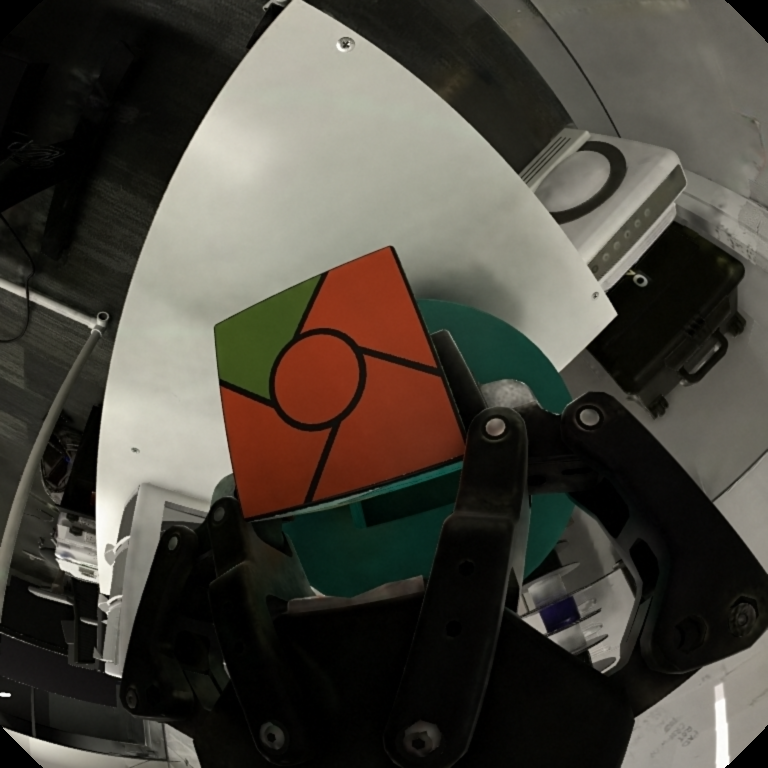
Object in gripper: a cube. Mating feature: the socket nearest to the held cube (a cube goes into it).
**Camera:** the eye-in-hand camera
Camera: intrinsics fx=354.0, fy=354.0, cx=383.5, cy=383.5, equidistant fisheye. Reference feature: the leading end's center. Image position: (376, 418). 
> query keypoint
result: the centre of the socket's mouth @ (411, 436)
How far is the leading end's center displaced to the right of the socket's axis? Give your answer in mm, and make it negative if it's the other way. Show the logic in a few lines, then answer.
Leading end at (376, 418), socket at (411, 436)
Gap along the axis ≈ 10.7 mm
Pushed straight in, it lands at (380, 427)
Its miss has a component of 28.6 px to the left
Scale that way ≈ 2.43 px/mm
Offset = 28.6 / 2.43 = 11.8 mm
Final answer: -11.8

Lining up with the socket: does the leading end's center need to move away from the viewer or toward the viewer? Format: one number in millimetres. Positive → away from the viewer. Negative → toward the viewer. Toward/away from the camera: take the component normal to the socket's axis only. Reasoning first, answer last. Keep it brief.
Leading end at (376, 418), socket at (411, 436)
Gap along the axis ≈ 10.7 mm
Pushed straight in, it lands at (380, 427)
Its miss has a component of 16.4 px away from the viewer
Scale that way ≈ 2.27 px/mm
Offset = 16.4 / 2.27 = 7.2 mm
Final answer: -7.2

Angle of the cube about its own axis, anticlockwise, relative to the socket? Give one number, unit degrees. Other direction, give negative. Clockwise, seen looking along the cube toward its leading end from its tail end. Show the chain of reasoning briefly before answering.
Across its leading end, its midline runs from (310, 440) to (446, 393)
Matched to the socket, that would run from (310, 440) to (447, 393)
So it's rolled about 0°
Final answer: 0

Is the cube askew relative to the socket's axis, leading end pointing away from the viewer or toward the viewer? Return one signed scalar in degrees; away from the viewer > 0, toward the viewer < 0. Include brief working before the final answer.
Leading end at (376, 418)
50 mm back along its center line: (327, 386)
If it were straight, that would be at (349, 347)
The difference has a component of 27.9 px toward the viewer
At about 3.23 px/mm, that's 27.9 / 3.23 = 8.6 mm
Its tail end leans asin(8.6 / 50) = 10° that way, so its leading end points away from the viewer
Final answer: +10

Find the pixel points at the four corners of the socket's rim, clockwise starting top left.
(325, 391), (458, 353), (509, 483), (355, 530)

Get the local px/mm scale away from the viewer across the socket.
2.3

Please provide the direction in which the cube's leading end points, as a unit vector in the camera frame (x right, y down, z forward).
[0.23, 0.26, 0.94]
